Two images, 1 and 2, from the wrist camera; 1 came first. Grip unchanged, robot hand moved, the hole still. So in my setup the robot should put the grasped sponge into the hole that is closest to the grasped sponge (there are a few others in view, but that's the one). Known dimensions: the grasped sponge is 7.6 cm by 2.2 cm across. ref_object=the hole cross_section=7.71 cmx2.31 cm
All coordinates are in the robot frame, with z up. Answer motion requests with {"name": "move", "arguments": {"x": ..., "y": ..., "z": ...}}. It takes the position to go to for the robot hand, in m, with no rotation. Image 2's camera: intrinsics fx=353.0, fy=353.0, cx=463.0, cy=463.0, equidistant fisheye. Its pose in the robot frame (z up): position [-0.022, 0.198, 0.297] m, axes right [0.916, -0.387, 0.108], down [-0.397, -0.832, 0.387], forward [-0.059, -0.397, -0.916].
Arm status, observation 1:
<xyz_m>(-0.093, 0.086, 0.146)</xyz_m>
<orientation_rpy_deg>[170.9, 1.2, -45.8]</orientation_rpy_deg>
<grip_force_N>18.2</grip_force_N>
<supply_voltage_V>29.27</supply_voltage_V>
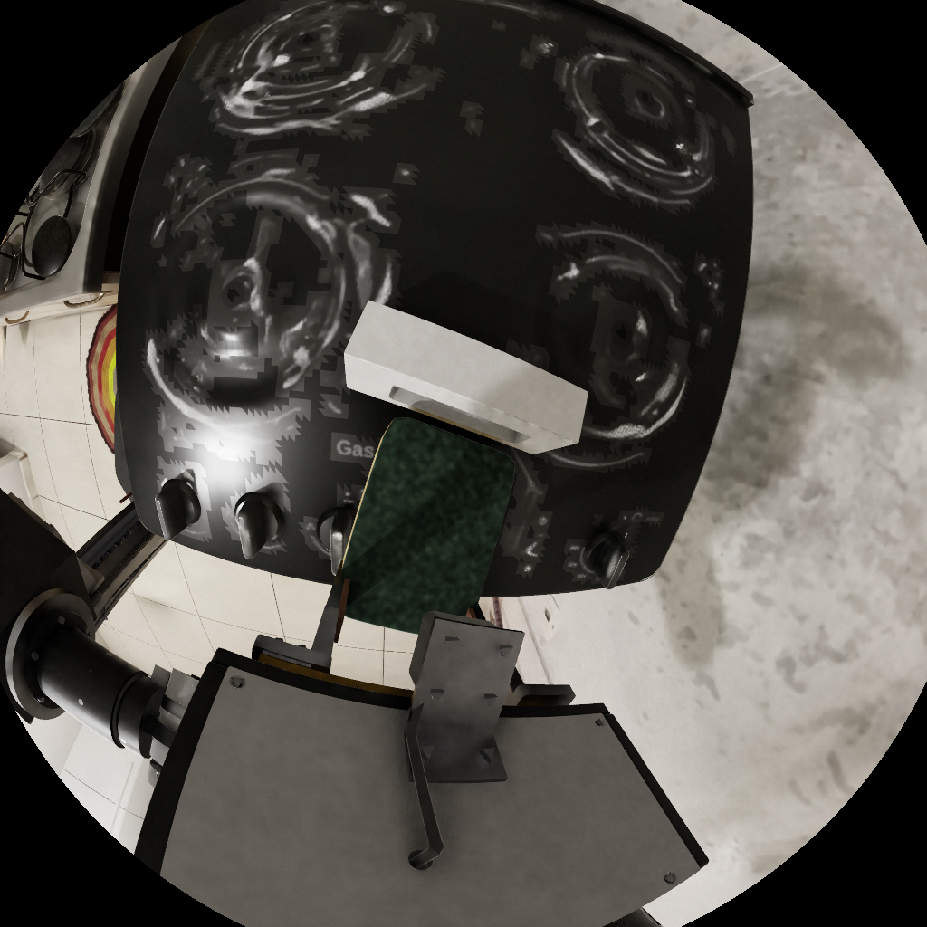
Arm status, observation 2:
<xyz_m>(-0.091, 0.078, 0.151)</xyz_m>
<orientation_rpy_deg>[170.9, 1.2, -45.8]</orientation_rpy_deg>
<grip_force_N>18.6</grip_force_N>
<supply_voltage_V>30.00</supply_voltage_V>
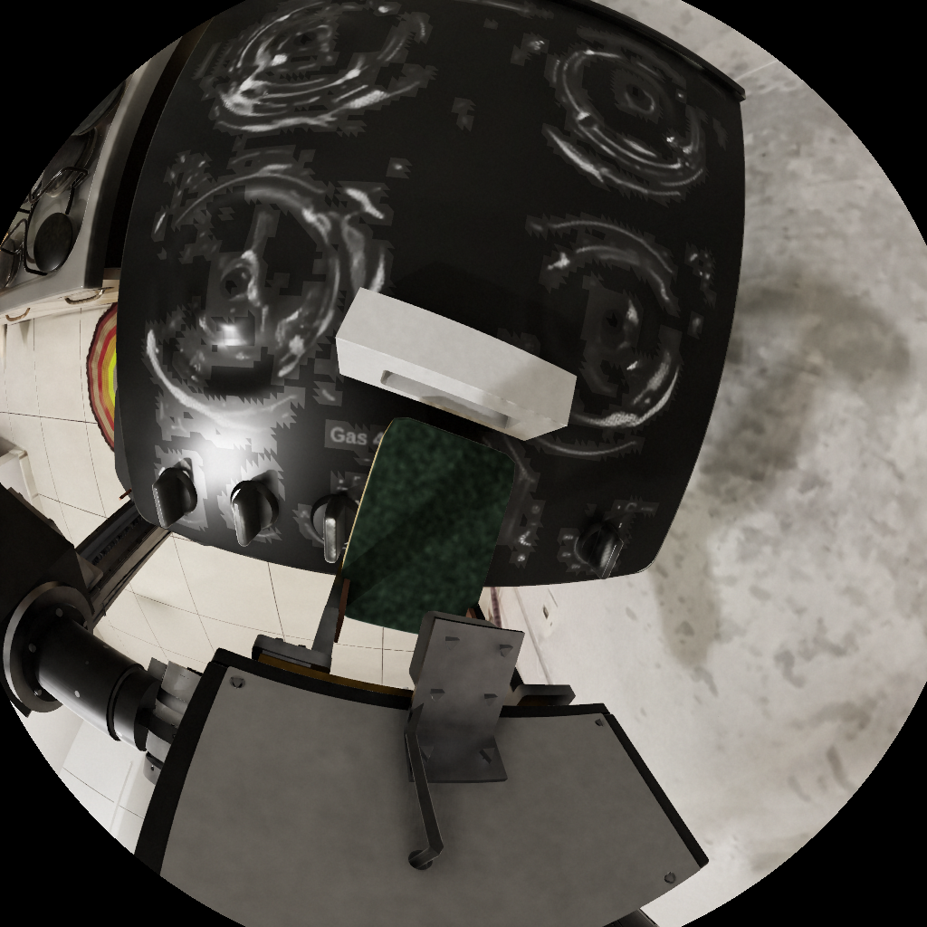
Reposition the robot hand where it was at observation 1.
{"name": "move", "arguments": {"x": -0.093, "y": 0.086, "z": 0.146}}
